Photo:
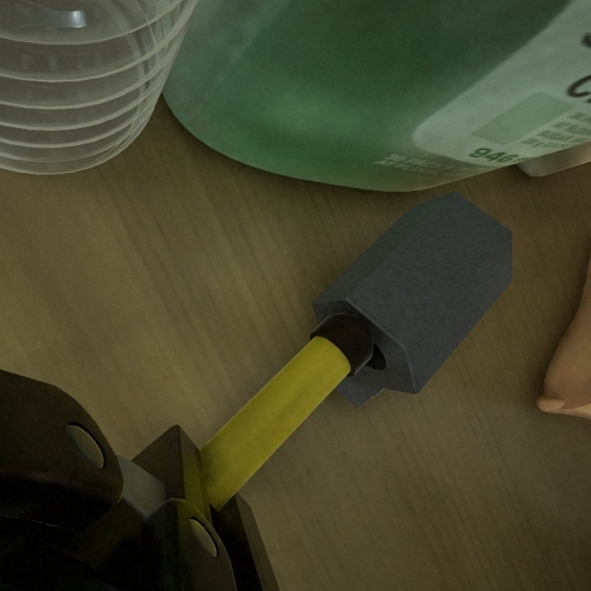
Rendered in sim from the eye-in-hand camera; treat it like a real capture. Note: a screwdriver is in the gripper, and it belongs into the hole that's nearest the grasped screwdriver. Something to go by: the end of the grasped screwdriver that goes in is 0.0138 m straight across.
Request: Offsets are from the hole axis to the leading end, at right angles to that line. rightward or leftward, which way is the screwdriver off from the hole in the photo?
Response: leftward
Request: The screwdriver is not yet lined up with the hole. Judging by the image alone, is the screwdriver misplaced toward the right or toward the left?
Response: Toward the left
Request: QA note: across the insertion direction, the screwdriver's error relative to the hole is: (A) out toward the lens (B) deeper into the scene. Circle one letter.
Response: A
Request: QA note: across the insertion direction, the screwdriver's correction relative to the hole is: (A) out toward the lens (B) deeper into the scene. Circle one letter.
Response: B
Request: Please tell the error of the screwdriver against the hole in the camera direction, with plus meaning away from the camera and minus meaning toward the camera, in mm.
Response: -9.1 mm
